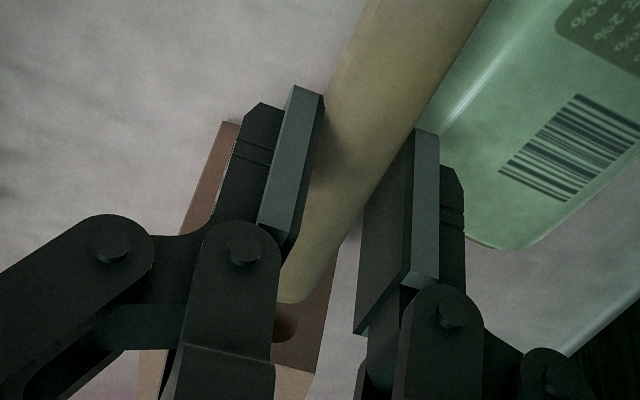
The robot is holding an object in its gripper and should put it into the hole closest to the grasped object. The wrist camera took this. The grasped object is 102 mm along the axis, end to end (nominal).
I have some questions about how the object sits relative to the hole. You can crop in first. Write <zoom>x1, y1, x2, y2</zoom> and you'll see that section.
<zoom>150, 70, 460, 380</zoom>
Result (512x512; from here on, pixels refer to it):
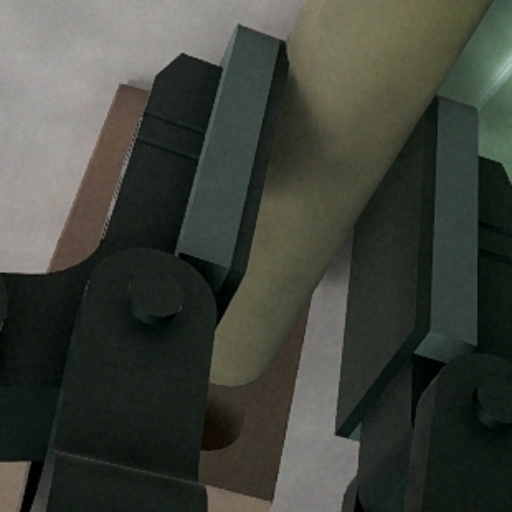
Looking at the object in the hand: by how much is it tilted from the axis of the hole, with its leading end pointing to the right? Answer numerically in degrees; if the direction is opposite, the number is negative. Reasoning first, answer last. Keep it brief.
Leading end at (209, 346)
50 mm back along its center line: (325, 131)
If it were straight, that would be at (279, 112)
The difference has a component of 50.0 px to the right
At about 8.24 px/mm, that's 50.0 / 8.24 = 6.1 mm
Its back end leans asin(6.1 / 50) = 7° that way, so its leading end points to the left
=> -7
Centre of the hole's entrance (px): (188, 409)
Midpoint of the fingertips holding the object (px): (322, 156)
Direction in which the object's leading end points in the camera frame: [-0.32, 0.60, 0.73]
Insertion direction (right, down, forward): [-0.21, 0.65, 0.73]
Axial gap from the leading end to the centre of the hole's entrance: 18.4 mm
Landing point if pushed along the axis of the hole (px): (190, 410)
